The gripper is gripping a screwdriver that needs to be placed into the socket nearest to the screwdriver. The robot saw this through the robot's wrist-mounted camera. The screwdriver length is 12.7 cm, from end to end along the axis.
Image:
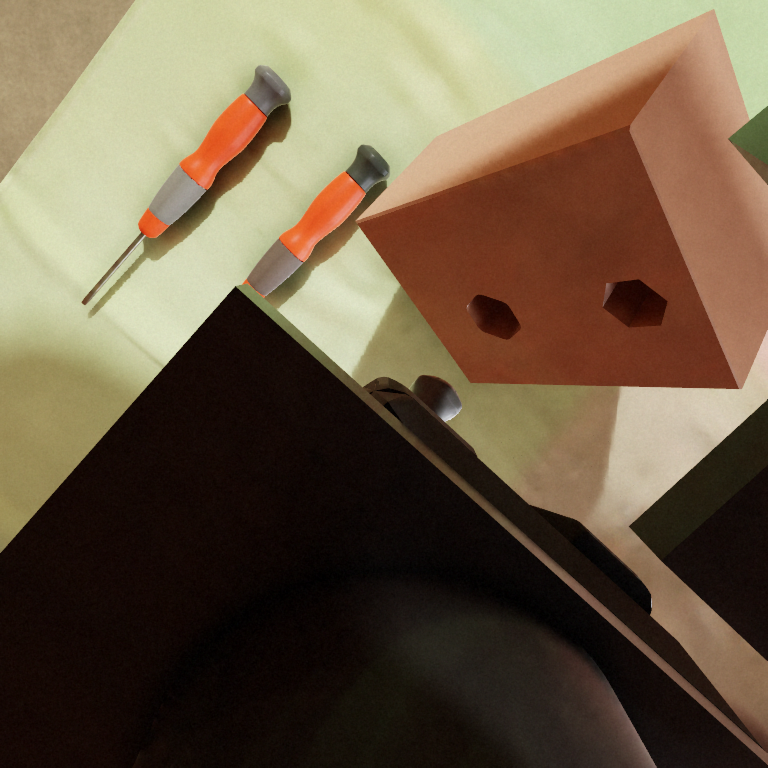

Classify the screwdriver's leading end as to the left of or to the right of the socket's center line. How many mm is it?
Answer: 0 mm
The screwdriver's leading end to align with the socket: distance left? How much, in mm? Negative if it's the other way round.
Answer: 0
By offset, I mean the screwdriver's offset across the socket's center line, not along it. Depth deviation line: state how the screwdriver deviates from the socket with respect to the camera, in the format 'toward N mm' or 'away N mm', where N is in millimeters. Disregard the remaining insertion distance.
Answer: away 6 mm
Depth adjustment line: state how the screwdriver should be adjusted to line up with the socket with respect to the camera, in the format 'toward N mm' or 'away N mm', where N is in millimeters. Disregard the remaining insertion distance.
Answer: toward 6 mm
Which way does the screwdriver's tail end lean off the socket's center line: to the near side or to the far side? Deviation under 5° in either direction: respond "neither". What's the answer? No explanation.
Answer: neither
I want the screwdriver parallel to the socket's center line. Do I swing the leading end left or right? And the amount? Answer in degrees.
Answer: 0°
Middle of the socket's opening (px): [493, 317]
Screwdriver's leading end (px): [441, 388]
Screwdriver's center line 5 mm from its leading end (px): [433, 400]
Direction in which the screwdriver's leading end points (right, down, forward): [0.55, -0.72, 0.42]
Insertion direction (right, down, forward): [0.56, -0.72, 0.41]
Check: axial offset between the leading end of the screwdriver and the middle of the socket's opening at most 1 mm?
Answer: No
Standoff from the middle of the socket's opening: 28 mm
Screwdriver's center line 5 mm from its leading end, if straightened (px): [432, 400]
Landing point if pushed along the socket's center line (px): [486, 325]
